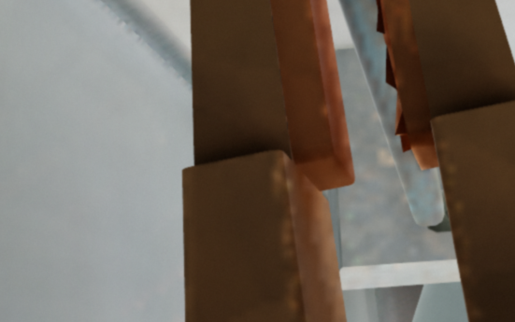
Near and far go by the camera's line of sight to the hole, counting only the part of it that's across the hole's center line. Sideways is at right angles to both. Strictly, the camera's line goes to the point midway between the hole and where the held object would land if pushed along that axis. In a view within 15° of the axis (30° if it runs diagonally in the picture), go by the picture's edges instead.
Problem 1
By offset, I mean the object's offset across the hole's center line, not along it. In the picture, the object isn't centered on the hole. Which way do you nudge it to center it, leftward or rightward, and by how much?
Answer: Rightward, 3 mm

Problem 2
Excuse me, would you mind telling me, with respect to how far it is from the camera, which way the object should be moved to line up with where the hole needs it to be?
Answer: Farther from the camera

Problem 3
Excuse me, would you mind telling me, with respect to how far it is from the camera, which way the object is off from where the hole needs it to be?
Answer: Too near the camera

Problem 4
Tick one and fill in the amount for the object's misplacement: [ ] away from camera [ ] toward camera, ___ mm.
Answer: Toward camera, 9 mm

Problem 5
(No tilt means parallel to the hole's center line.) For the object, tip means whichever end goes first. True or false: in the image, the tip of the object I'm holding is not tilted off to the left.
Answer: True

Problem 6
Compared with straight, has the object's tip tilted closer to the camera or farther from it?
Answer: Farther from the camera.

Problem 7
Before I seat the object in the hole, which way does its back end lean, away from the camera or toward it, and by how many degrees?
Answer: Toward the camera, by 10 degrees.
